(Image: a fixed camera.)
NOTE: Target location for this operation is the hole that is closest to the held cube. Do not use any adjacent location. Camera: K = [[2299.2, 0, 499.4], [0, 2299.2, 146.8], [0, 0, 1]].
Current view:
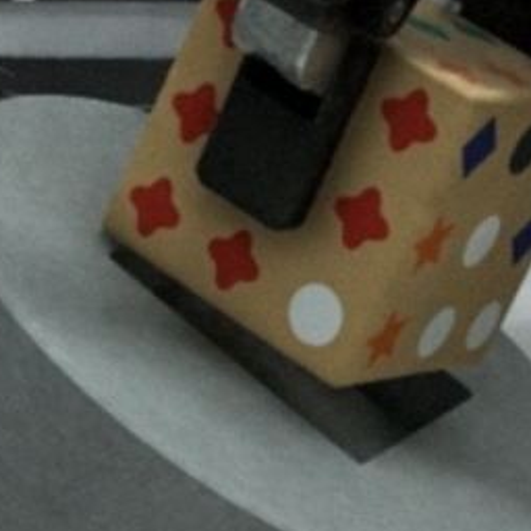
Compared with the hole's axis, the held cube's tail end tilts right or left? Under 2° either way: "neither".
left

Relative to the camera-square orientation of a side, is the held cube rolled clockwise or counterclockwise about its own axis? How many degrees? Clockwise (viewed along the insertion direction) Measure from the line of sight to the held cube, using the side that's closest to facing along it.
clockwise, 26.6°

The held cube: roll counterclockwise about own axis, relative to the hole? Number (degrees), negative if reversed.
-9.6

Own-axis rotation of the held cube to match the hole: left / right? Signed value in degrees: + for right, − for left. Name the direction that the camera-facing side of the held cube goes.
9.6

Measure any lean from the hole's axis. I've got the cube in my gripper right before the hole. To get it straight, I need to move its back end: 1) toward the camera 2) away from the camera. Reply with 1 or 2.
1

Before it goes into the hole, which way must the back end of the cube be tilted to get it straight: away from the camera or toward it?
The back end must be tilted 4.3° toward the camera.

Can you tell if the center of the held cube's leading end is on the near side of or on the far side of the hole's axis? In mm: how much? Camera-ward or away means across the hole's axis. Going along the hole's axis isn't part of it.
near side, 2 mm

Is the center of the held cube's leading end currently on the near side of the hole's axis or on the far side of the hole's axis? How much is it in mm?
near side, 2 mm
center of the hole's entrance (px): (300, 328)
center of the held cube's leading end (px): (296, 298)
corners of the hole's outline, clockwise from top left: (105, 254), (248, 210), (476, 395), (360, 466)
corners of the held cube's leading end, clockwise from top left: (95, 227), (264, 220), (483, 365), (334, 391)
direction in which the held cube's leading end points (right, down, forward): [-0.43, 0.88, 0.21]
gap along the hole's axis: 5 mm
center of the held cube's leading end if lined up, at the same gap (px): (314, 307)
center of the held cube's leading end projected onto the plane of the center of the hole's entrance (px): (282, 319)
